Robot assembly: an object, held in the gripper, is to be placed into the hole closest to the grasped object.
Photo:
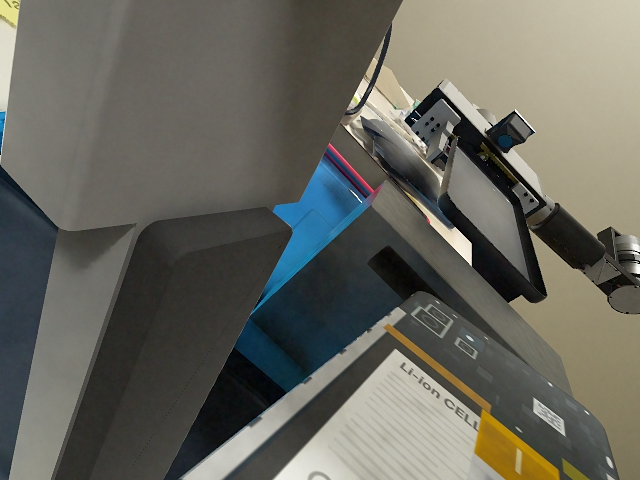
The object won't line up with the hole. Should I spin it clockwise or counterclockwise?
Spin it 16.5° clockwise.
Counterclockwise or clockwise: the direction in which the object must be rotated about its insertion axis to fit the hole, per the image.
clockwise
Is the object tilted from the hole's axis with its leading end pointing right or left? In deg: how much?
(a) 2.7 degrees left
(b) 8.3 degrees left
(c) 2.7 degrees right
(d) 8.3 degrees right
d
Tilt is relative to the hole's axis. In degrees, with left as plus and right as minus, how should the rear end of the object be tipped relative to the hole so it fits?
-8.3°
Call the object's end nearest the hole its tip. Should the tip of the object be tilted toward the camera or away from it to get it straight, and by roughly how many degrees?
Toward the camera, 17.6°
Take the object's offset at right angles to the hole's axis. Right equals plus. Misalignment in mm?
21.3 mm
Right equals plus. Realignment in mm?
-21.3 mm
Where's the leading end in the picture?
(499, 355)
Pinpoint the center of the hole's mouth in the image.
(441, 318)
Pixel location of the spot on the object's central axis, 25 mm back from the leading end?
(492, 381)
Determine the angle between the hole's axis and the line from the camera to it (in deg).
33.2
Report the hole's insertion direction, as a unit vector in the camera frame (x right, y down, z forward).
[0.30, -0.39, 0.87]
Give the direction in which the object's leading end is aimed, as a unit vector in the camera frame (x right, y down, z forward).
[0.46, -0.09, 0.88]
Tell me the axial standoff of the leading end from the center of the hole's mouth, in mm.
20.6
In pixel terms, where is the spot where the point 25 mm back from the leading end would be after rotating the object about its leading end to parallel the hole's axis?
(505, 404)
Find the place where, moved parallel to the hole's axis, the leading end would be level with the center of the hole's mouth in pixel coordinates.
(495, 323)
